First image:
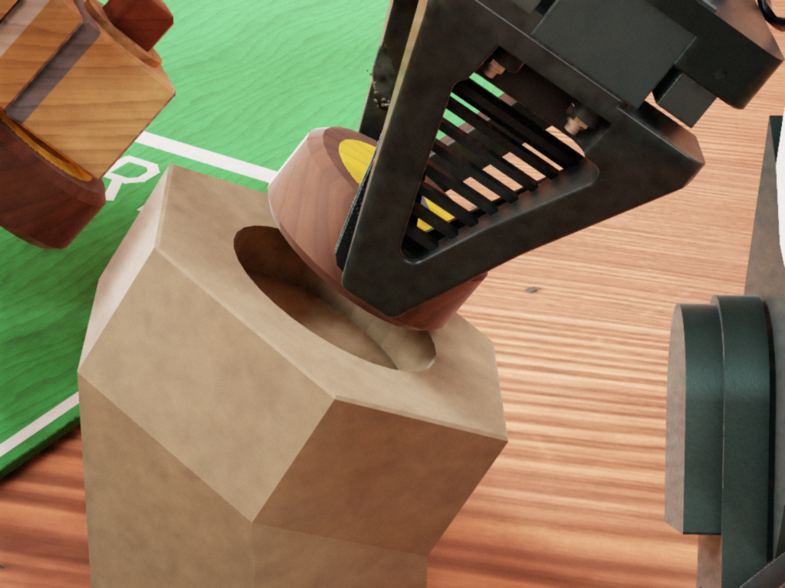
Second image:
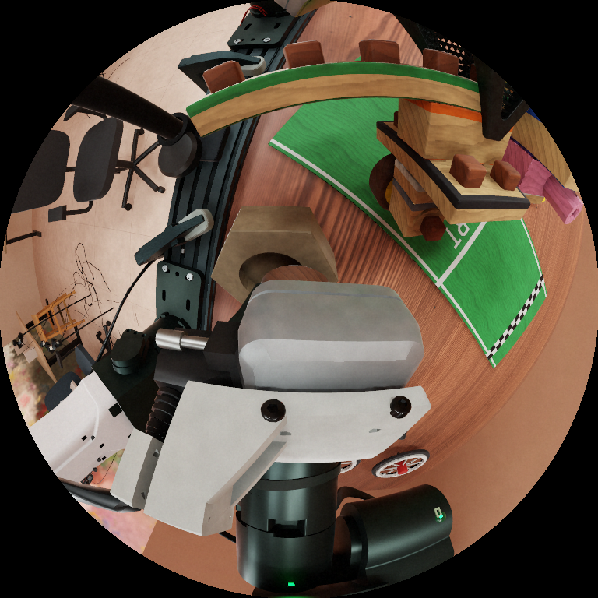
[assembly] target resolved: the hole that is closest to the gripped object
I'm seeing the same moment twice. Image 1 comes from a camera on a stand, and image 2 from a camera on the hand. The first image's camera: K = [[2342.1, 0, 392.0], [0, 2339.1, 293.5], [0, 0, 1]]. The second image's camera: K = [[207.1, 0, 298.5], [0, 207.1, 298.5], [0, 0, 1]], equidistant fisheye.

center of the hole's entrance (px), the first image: [335, 297]
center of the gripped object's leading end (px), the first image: [352, 259]
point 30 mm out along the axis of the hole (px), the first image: [406, 189]
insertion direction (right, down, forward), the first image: [-0.52, 0.79, 0.33]
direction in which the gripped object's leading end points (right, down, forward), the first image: [-0.61, 0.73, 0.32]
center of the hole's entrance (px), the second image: [272, 278]
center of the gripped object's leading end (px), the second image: [295, 285]
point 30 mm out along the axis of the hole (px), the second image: [269, 311]
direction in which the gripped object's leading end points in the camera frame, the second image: [0.03, -0.85, 0.52]
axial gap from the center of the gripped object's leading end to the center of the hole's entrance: 3.4 mm
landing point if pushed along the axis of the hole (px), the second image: [295, 281]
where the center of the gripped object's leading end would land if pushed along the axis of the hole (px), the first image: [344, 271]
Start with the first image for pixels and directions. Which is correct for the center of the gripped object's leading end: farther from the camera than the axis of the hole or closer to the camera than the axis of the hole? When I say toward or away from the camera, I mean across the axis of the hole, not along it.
farther
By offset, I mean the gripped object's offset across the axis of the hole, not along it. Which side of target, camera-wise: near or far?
Far.
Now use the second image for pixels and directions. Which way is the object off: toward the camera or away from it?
Away from the camera, 1.5 mm.
